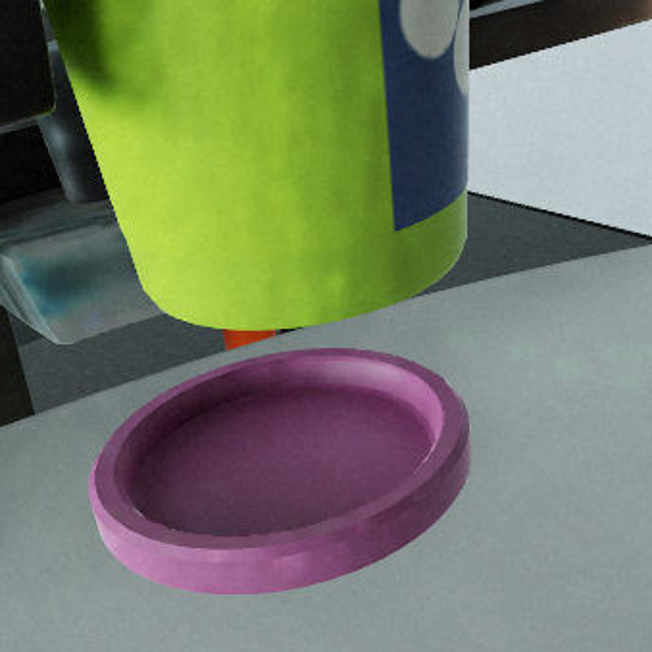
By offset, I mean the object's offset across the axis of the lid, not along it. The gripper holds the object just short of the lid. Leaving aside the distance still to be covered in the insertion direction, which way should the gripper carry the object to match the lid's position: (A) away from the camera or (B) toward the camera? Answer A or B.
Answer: A
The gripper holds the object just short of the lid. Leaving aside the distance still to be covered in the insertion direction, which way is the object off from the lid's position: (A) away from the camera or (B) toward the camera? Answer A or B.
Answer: B
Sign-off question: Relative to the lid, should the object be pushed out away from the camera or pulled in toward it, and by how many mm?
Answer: Out away from the camera, 8.2 mm
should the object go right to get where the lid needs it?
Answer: no
